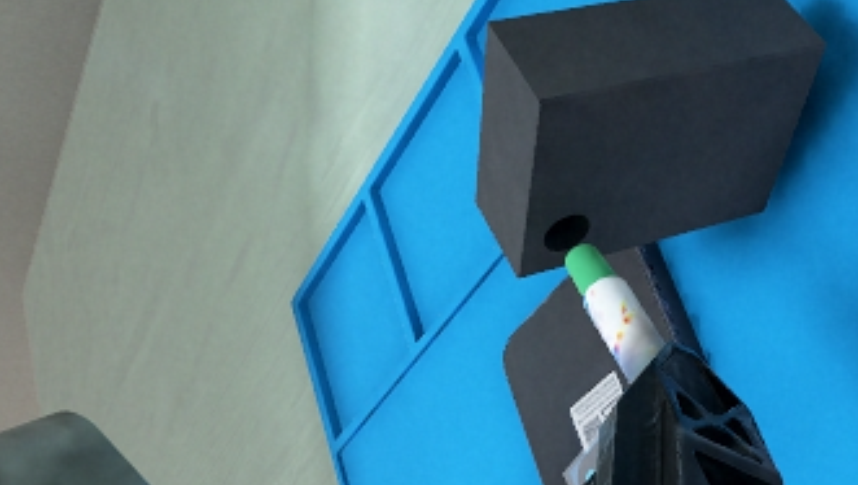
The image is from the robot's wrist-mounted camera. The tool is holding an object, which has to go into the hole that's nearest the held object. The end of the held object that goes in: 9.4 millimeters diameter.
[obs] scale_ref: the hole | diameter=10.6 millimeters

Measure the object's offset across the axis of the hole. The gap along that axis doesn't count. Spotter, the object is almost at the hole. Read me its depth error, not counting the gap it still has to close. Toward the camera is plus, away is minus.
+4 mm
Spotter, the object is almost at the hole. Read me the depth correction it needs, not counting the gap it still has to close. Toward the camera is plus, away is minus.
-4 mm
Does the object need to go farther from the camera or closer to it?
Farther from the camera, by 4 mm.
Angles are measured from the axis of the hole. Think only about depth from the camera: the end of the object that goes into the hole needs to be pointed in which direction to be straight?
Toward the camera
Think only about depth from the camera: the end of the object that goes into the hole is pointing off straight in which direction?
Away from the camera
